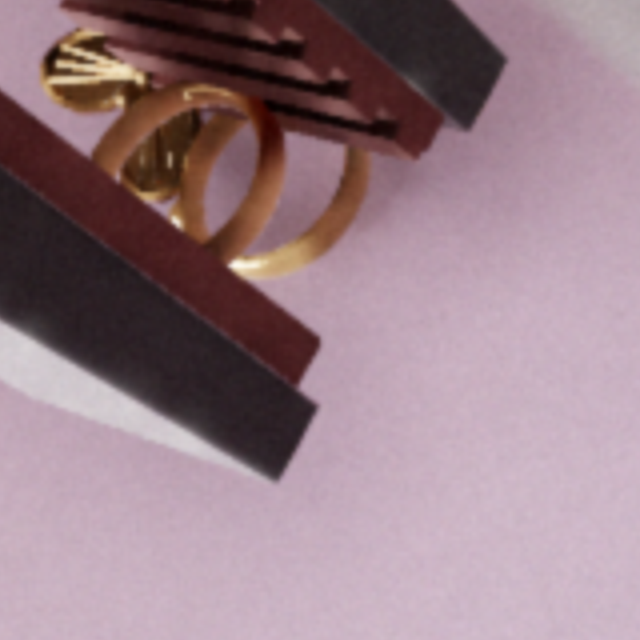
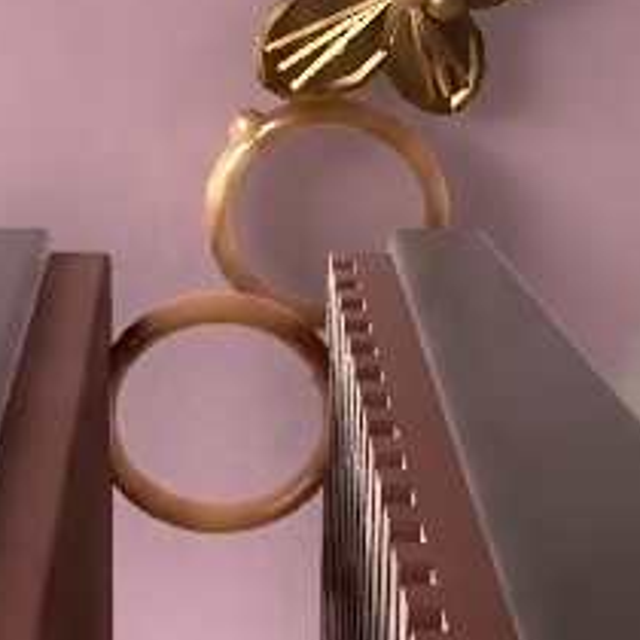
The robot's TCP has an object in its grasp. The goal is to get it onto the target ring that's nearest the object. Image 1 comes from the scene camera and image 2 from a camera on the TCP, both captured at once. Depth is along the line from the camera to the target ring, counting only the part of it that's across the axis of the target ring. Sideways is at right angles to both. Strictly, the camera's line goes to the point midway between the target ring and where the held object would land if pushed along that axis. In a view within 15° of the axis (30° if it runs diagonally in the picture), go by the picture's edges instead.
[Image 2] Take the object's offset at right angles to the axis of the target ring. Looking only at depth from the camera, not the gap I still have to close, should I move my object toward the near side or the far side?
Toward the near side.

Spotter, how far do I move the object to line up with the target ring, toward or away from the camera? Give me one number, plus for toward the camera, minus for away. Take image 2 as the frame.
+5.3 mm

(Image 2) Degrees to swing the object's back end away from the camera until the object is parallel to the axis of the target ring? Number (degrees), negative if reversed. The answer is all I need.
1

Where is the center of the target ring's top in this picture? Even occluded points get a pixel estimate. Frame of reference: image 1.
(259, 174)

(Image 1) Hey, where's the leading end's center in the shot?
(193, 185)

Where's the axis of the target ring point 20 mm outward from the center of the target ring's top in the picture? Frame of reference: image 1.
(77, 27)

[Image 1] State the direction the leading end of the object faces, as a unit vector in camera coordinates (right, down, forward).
[0.41, 0.54, 0.74]

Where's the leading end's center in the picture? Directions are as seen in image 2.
(225, 402)

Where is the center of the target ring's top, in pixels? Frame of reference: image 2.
(319, 220)

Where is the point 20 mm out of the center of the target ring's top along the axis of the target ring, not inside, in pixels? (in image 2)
(310, 394)

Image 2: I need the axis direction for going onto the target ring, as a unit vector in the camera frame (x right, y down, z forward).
[0.08, -0.54, 0.84]

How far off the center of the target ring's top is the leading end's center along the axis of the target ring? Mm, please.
11.0 mm

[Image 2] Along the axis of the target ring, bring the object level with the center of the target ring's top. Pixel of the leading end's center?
(236, 307)

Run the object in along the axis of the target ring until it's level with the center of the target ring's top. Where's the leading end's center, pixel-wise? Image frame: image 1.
(290, 261)

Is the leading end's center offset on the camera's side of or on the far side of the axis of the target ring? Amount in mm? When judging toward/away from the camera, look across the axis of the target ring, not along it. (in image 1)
6.0 mm to the camera's side

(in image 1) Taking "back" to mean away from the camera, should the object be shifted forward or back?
back
